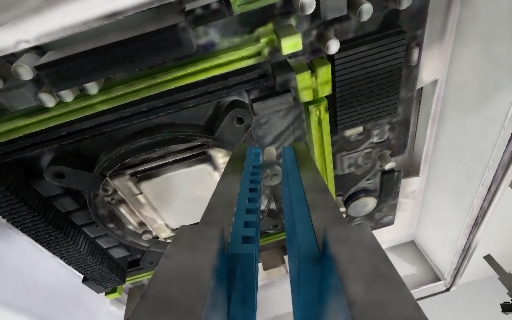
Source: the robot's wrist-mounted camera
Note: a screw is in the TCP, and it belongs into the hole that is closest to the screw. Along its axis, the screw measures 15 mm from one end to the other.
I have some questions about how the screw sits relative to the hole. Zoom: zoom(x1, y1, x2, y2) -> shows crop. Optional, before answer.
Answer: zoom(210, 90, 350, 230)
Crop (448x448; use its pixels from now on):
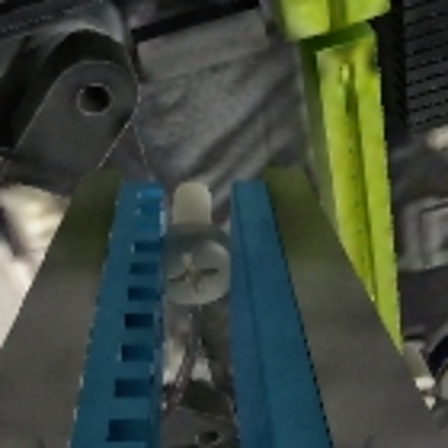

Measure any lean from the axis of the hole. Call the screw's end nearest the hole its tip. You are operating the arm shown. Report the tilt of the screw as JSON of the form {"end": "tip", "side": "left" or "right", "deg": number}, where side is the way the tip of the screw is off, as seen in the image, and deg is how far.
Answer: {"end": "tip", "side": "right", "deg": 9.4}

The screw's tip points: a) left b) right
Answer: b

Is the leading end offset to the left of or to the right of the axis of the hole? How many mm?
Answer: 7.9 mm right

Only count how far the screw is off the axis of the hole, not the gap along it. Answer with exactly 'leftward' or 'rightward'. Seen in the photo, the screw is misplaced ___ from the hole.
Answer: rightward

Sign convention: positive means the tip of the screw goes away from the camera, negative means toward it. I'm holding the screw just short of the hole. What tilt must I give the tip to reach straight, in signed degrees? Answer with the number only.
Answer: -12.4

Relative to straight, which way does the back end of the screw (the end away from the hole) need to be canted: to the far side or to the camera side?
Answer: Far side
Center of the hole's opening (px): [94, 100]
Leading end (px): [192, 195]
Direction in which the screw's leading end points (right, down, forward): [0.04, -0.51, 0.86]
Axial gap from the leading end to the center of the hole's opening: 24.2 mm
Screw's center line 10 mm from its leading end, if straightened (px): [213, 257]
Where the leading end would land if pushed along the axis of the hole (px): [152, 77]
